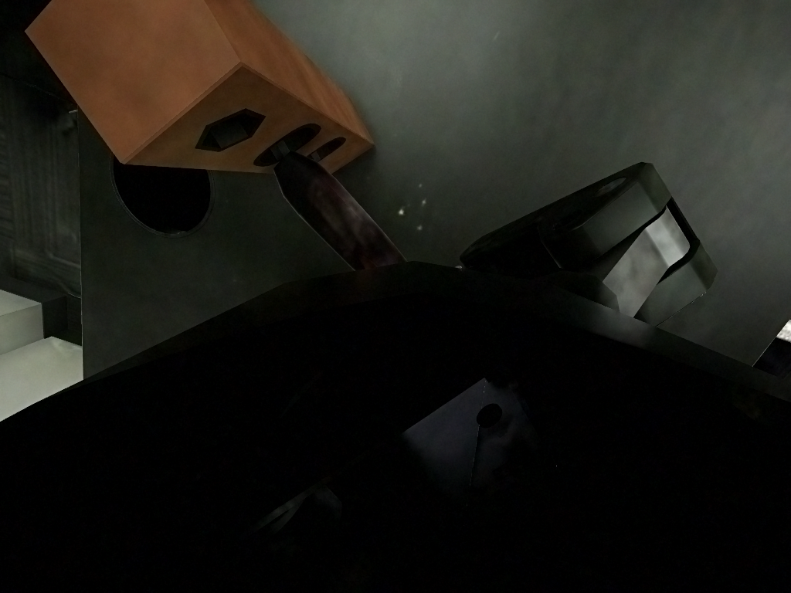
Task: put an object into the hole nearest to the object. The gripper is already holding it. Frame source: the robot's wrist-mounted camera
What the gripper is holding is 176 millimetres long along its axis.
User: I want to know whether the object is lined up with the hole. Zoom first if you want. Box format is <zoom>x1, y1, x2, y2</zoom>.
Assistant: <zoom>210, 80, 500, 370</zoom>
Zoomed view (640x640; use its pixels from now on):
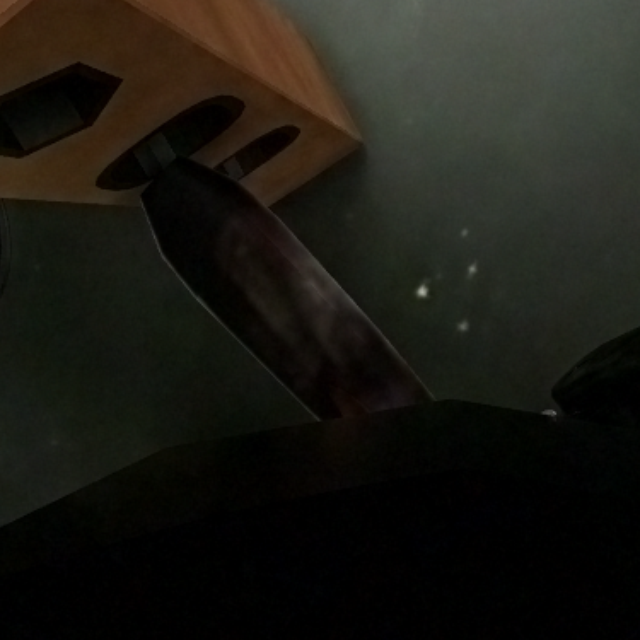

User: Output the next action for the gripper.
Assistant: Swing the object's back end 11° left and 8° towards the camera, pivoting on its leading end. Move the object 4 mm right and 5 mm towards the camera. Then push it straight in.

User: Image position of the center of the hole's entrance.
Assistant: (171, 145)

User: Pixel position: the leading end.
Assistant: (161, 175)

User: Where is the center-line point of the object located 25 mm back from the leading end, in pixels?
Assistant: (257, 284)

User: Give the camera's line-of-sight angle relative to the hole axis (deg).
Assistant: 74

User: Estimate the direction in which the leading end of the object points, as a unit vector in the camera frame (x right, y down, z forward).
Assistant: [-0.62, -0.69, -0.37]

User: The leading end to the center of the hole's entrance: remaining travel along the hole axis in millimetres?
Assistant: 2 mm

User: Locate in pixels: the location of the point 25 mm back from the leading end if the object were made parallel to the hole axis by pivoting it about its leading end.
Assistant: (236, 298)

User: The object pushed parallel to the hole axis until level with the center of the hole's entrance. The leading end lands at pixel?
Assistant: (154, 164)
